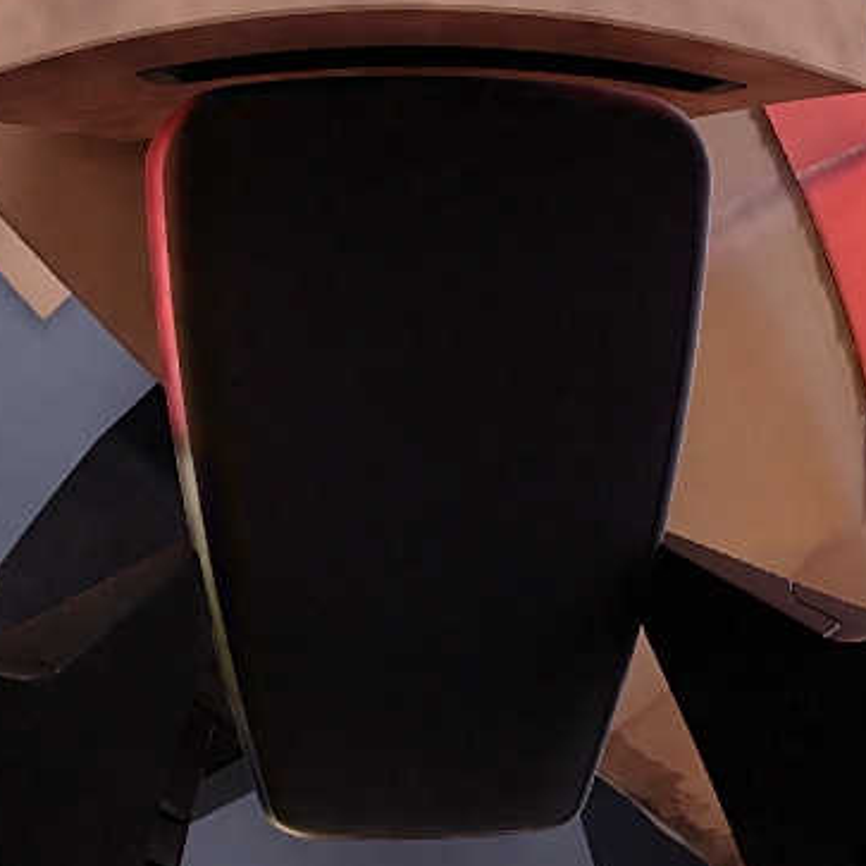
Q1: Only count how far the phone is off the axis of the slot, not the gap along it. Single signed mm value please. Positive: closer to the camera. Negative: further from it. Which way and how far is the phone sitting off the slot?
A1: 4
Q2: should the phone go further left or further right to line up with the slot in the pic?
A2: further right
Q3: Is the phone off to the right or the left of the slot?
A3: It's off to the left.
